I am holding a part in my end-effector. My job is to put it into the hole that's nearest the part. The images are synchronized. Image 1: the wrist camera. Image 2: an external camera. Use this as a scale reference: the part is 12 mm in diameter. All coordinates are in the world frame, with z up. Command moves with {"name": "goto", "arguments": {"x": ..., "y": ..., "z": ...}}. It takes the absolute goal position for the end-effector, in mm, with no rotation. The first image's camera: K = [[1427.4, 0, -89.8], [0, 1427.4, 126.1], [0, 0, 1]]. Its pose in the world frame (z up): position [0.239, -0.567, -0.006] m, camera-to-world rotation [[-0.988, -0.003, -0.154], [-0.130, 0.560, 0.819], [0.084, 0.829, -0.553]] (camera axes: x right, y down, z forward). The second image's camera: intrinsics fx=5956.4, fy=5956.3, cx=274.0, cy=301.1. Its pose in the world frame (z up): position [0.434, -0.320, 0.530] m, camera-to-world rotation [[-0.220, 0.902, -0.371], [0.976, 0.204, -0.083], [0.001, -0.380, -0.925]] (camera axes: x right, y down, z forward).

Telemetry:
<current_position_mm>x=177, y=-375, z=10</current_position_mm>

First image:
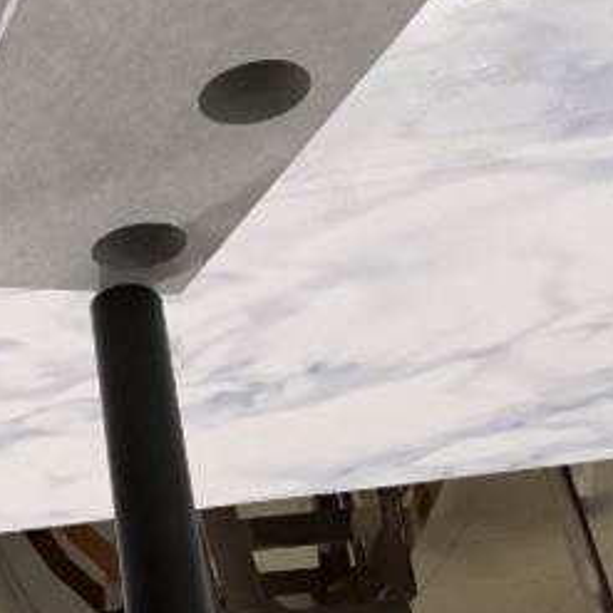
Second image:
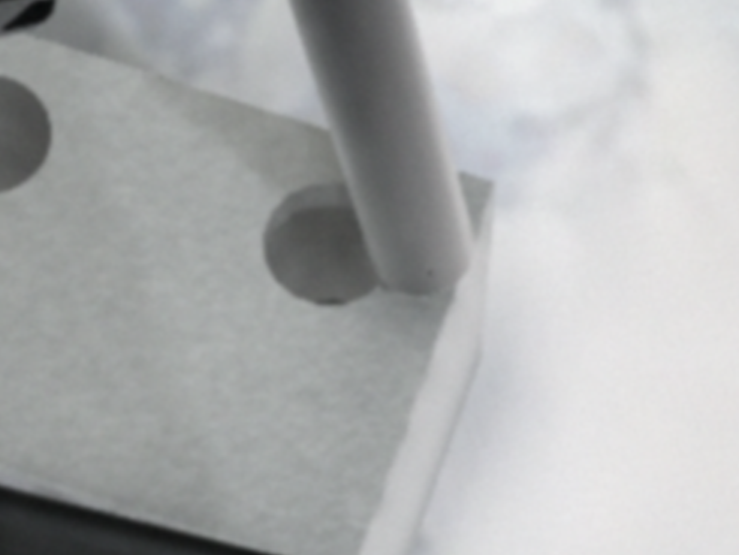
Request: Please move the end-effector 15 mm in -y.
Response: {"name": "goto", "arguments": {"x": 177, "y": -390, "z": 10}}

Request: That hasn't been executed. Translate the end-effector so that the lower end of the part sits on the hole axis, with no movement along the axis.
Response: {"name": "goto", "arguments": {"x": 177, "y": -386, "z": 10}}
